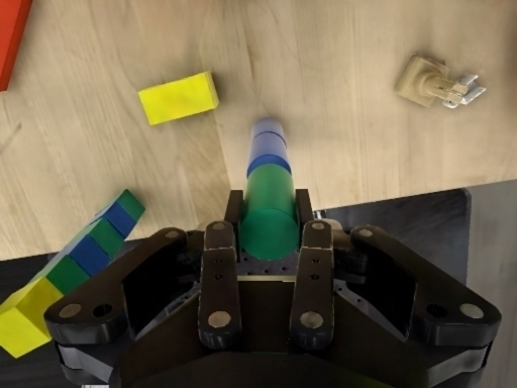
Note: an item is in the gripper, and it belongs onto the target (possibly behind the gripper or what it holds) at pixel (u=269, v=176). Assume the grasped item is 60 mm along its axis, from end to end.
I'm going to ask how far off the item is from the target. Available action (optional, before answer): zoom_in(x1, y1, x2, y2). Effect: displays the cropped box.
zoom_in(210, 120, 340, 250)
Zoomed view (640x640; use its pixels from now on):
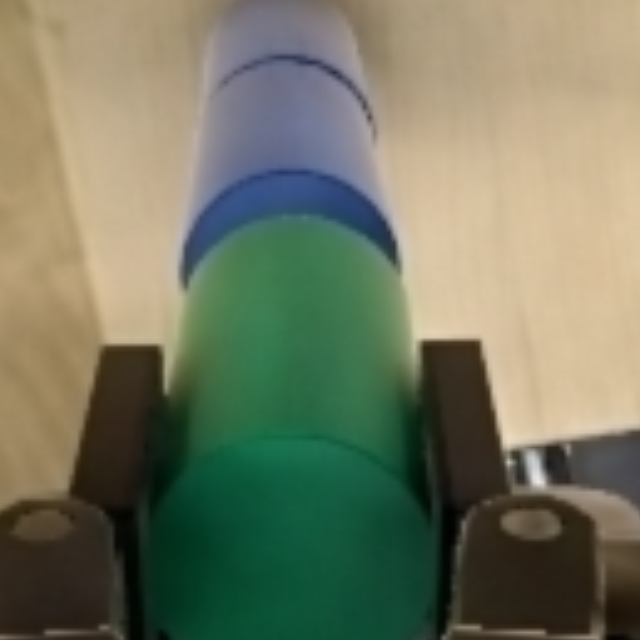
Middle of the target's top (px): [290, 276]
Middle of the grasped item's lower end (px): [295, 322]
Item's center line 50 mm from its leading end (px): [291, 519]
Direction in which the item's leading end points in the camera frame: [0.04, -0.42, 0.91]
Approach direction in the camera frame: [0.01, -0.39, 0.92]
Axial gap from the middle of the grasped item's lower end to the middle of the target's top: 10.2 mm
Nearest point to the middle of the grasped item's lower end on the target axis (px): [292, 304]
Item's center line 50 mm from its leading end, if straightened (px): [305, 506]
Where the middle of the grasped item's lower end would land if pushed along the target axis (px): [293, 293]

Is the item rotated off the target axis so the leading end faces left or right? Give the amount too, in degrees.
Right, 1.7°

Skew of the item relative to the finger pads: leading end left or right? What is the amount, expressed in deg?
Right, 0.1°

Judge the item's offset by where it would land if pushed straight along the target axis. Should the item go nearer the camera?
Yes

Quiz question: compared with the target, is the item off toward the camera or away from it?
Away from it

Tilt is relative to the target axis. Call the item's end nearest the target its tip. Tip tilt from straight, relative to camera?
1.6° toward the camera.
